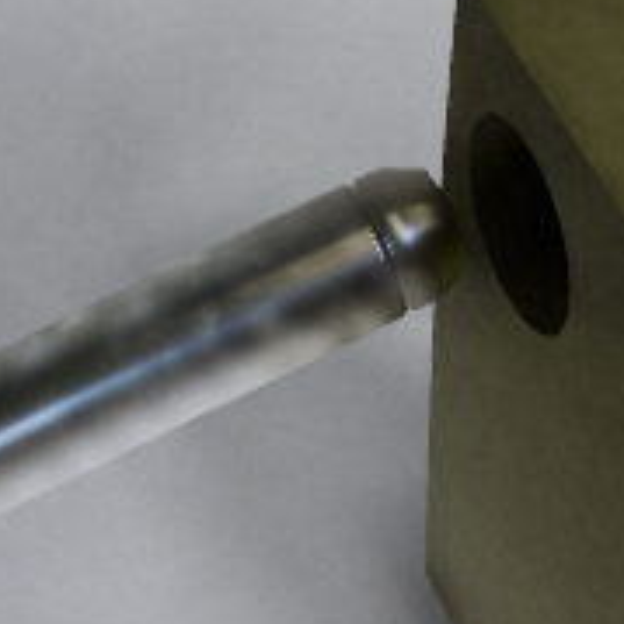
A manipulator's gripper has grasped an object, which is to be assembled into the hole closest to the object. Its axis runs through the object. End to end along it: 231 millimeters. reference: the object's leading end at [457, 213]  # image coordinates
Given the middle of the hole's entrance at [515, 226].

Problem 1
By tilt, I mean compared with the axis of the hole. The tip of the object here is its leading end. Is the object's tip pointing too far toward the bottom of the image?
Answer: No
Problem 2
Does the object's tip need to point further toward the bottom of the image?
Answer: Yes
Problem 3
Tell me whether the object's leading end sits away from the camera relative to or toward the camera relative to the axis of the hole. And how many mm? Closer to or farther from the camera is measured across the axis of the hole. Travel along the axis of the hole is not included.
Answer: 10.6 mm away
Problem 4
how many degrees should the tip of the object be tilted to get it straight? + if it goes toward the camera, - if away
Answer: -8°
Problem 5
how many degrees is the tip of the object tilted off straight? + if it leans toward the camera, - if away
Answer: +8°
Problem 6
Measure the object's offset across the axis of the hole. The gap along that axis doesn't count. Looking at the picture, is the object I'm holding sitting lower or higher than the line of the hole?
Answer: higher
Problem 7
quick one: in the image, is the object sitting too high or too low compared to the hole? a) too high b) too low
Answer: a
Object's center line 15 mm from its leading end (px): [274, 291]
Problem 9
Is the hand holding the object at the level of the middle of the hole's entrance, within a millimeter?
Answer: Yes
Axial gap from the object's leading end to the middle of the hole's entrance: 0.3 mm
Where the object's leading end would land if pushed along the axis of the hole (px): [461, 212]
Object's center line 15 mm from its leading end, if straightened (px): [269, 273]
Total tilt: 9°
